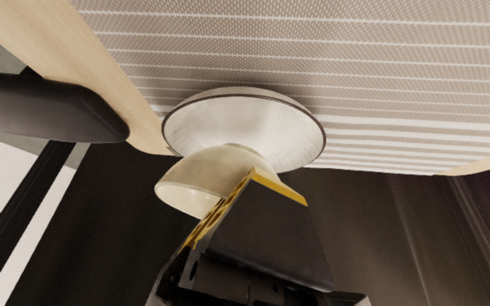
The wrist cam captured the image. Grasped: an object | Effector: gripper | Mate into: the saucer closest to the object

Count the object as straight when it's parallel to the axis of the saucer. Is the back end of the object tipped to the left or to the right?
left
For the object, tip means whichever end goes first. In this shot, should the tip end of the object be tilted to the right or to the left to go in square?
It should be tilted to the left.
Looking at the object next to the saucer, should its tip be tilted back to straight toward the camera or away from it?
Its tip should be tilted back toward the camera.
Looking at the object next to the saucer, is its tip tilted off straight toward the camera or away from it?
Its tip is tilted off away from the camera.
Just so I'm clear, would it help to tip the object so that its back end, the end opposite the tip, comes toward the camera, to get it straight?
No
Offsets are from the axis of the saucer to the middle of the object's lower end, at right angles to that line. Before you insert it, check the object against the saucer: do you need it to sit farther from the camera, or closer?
Farther
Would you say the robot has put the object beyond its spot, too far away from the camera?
No
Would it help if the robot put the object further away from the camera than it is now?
Yes
